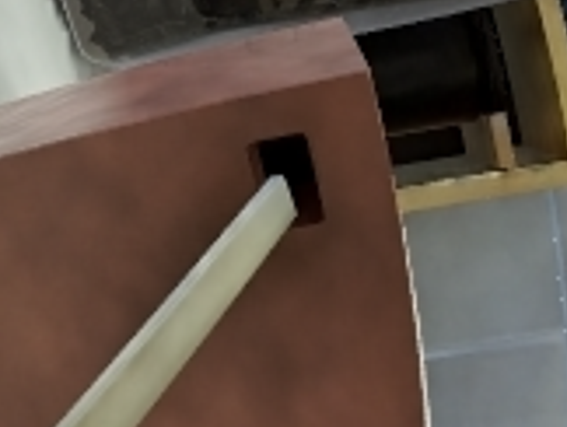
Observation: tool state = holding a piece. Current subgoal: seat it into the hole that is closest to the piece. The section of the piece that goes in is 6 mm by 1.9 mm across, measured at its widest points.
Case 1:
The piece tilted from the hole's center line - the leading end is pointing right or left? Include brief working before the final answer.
Leading end at (283, 195)
30 mm back along its center line: (182, 343)
If it were straight, that would be at (285, 318)
The difference has a component of 105.2 px left
At about 10.84 px/mm, that's 105.2 / 10.84 = 9.7 mm
Its back end leans asin(9.7 / 30) = 19° that way, so its leading end points right
Final answer: right
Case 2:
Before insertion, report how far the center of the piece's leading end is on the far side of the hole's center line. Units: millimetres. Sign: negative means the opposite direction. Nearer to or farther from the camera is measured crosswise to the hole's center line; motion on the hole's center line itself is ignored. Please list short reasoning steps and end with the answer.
Leading end at (283, 195), hole at (286, 183)
Gap along the axis ≈ 3.2 mm
Pushed straight in, it lands at (283, 186)
Its miss has a component of 3.2 px to the far side
Scale that way ≈ 7.88 px/mm
Offset = 3.2 / 7.88 = 0.4 mm
Final answer: 0.4
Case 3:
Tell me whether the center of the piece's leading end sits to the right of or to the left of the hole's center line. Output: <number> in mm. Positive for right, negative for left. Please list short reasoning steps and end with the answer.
Leading end at (283, 195), hole at (286, 183)
Gap along the axis ≈ 3.2 mm
Pushed straight in, it lands at (283, 186)
Its miss has a component of 3.4 px left
Scale that way ≈ 8.12 px/mm
Offset = 3.4 / 8.12 = 0.4 mm
Final answer: -0.4
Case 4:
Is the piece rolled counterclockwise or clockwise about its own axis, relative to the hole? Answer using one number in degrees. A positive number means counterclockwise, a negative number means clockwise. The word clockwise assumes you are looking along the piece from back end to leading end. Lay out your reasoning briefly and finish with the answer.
Across its leading end, its midline runs from (276, 175) to (290, 215)
Matched to the hole, that would run from (278, 175) to (288, 216)
So it's rolled about 6° counterclockwise
Final answer: 6
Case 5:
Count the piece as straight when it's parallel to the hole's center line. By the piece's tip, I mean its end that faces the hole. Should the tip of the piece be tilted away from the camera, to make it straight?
Yes
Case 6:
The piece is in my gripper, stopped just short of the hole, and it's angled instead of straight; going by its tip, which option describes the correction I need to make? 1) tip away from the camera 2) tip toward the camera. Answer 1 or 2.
1
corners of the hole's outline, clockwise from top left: (244, 144), (304, 131), (326, 222), (268, 232)
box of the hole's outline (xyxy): [244, 131, 326, 232]
